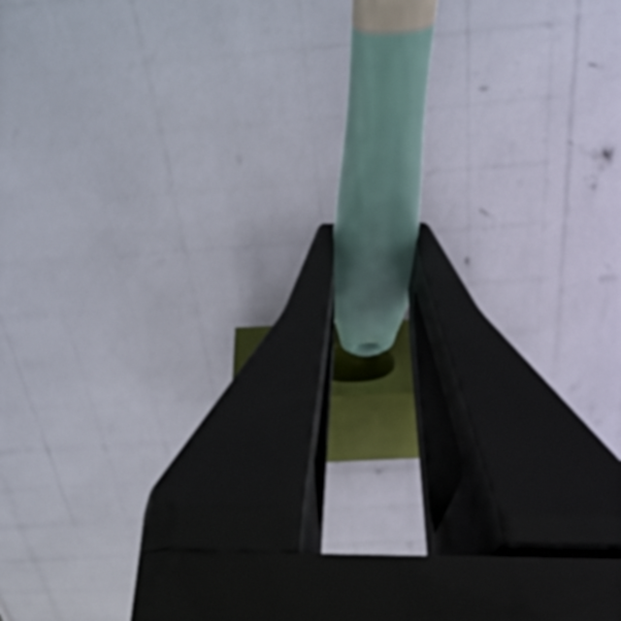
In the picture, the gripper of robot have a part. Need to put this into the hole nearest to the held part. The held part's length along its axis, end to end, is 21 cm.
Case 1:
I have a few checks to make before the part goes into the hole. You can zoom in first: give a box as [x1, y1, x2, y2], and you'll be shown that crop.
[200, 120, 510, 430]
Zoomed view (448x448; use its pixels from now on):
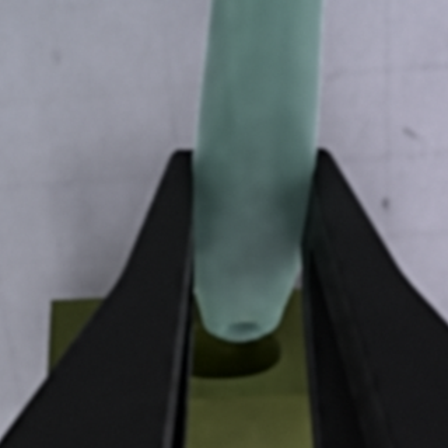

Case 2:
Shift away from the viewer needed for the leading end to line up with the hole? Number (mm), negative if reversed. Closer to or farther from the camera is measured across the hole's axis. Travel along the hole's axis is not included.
-2.2

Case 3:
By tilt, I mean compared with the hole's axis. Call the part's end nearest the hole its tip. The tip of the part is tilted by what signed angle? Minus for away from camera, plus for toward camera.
-9°
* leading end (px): [239, 333]
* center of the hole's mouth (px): [223, 352]
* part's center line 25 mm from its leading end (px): [244, 272]
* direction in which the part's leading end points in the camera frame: [0.04, 0.48, 0.88]
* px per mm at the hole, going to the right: 5.1
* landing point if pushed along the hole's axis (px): [239, 343]
